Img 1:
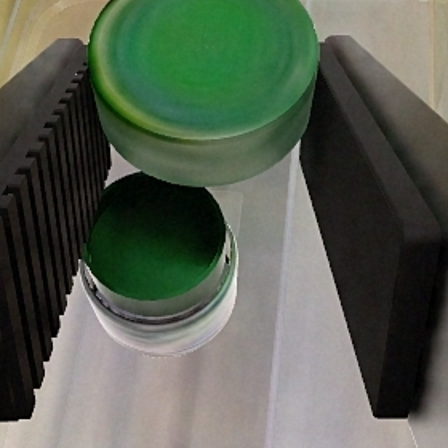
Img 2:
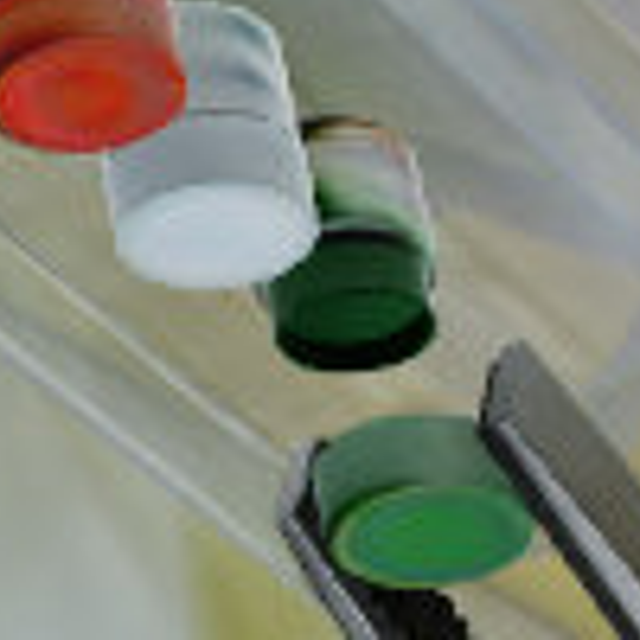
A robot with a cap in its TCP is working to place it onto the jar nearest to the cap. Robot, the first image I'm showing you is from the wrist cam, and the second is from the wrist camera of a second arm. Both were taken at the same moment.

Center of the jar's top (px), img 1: (152, 232)
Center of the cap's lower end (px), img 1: (204, 96)
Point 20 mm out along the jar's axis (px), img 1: (141, 178)
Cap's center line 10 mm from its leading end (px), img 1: (203, 51)
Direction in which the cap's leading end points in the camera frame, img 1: [0.02, 0.43, 0.90]
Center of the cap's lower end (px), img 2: (415, 465)
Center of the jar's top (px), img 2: (355, 331)
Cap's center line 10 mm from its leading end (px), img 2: (428, 527)
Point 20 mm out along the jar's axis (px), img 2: (381, 450)
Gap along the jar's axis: 29.4 mm
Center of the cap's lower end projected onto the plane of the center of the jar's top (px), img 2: (375, 288)
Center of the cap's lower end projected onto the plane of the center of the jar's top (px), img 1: (208, 190)
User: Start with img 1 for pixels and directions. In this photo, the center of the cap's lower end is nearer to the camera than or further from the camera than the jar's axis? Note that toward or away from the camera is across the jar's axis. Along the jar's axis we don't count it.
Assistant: Further
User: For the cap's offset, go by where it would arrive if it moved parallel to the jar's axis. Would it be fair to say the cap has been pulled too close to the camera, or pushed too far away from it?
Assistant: pushed
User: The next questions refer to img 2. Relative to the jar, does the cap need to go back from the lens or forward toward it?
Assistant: Back from the lens, 13.2 mm.
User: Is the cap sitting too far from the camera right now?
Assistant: No
